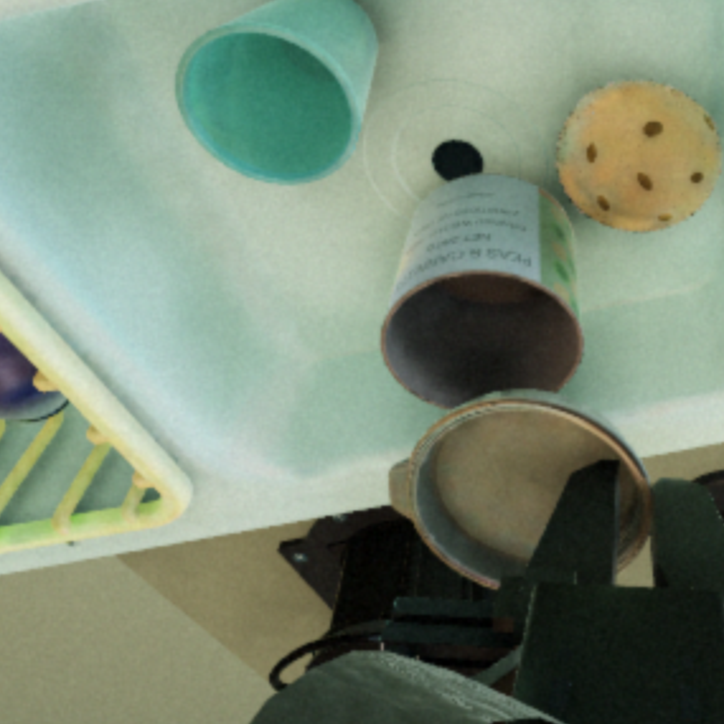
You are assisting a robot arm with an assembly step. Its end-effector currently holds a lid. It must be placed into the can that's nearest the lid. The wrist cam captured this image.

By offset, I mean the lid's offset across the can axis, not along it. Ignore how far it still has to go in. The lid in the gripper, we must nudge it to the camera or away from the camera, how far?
To the camera, 8 mm.
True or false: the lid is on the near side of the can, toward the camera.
False
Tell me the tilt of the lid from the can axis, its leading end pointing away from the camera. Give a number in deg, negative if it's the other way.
14
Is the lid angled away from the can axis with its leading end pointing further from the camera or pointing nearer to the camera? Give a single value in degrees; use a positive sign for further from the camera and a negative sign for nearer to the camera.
14
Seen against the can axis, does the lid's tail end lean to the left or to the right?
left
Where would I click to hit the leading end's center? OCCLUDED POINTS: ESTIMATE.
[533, 479]
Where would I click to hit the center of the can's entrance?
[483, 348]
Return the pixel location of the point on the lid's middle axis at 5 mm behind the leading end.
[530, 493]
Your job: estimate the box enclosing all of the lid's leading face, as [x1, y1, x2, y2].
[427, 388, 641, 561]
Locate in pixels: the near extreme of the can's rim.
[484, 274]
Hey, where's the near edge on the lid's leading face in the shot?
[543, 389]
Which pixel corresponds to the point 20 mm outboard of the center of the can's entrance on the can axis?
[480, 399]
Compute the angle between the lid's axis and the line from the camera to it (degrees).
43°
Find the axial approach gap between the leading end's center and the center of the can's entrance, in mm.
41 mm
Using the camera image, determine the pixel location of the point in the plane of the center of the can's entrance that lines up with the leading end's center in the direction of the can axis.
[532, 367]
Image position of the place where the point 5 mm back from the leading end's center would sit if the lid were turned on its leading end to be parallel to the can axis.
[533, 496]
